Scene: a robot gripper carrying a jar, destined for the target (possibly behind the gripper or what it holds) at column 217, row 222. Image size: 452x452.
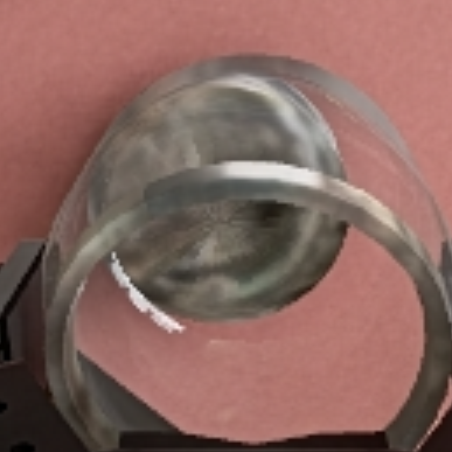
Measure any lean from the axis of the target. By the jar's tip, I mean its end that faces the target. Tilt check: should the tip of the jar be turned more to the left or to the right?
left
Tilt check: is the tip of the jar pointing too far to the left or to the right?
right
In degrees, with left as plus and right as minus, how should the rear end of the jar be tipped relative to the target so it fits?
-1.6°
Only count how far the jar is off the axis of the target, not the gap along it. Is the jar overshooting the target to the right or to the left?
right
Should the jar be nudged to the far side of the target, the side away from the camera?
Yes
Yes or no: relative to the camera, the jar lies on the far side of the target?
No
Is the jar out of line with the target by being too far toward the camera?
Yes
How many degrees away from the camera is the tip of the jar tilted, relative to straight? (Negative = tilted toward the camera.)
3.1°
